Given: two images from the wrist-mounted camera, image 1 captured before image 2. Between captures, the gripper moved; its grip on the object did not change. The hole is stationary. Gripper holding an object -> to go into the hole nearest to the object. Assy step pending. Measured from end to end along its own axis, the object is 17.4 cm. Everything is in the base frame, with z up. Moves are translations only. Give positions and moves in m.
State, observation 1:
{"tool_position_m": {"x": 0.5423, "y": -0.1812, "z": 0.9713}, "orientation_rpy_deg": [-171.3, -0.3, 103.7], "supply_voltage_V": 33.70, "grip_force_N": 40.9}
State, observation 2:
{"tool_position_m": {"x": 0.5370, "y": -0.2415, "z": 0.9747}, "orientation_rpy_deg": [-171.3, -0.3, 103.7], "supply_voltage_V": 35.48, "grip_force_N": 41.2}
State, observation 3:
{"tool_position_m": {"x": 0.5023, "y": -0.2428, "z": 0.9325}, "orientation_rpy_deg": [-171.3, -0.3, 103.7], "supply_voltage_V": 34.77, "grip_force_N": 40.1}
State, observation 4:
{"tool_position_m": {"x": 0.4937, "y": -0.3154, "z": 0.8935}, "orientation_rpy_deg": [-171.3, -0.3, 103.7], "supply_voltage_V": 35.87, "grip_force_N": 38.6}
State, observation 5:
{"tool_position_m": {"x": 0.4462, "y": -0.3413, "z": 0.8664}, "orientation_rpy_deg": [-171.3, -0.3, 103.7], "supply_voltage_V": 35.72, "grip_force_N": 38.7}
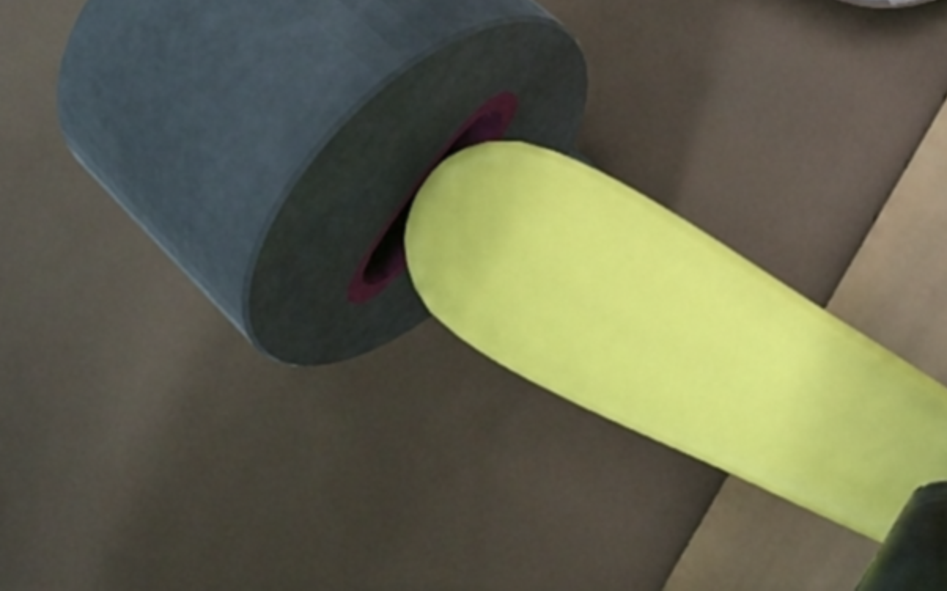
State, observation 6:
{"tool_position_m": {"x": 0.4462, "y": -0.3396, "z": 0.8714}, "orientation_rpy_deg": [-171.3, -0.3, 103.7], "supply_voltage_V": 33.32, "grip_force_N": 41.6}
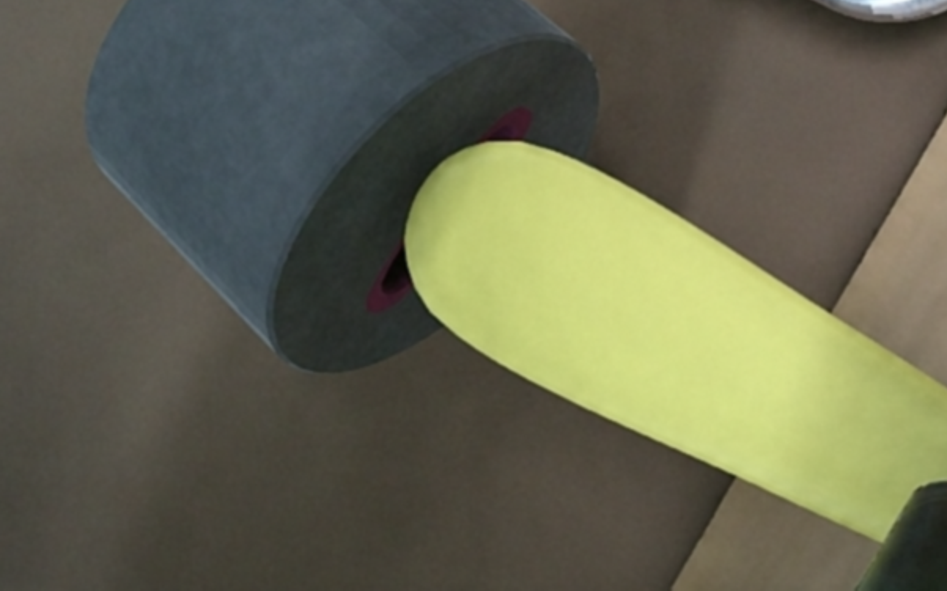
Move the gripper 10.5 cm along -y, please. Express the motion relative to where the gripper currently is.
{"x": 0.0000, "y": -0.1050, "z": 0.0000}
